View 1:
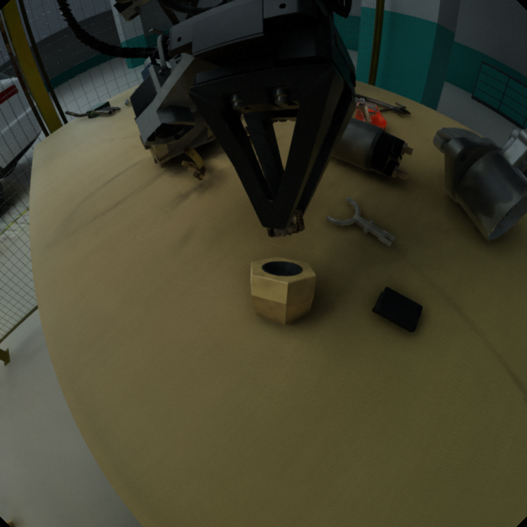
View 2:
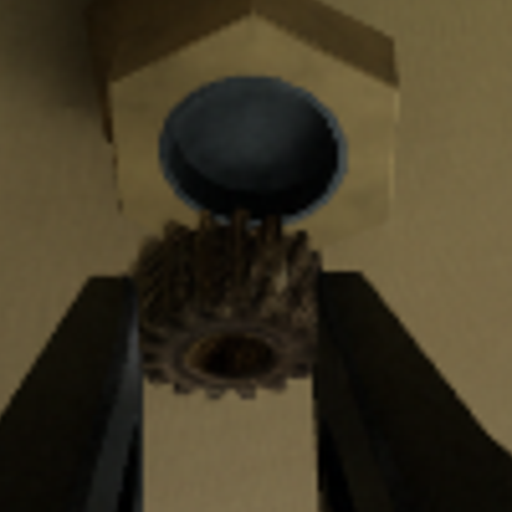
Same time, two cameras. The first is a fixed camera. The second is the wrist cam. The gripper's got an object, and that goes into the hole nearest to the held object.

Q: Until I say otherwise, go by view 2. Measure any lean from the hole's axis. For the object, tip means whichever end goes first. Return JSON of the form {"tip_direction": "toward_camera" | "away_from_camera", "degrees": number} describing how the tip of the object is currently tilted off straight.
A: {"tip_direction": "toward_camera", "degrees": 14}
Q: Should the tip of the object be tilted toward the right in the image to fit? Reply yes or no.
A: yes
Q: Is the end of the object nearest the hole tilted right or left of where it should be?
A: left
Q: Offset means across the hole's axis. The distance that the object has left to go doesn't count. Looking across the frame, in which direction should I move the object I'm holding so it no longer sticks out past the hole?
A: To the right.
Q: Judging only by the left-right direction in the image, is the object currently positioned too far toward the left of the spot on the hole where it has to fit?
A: Yes
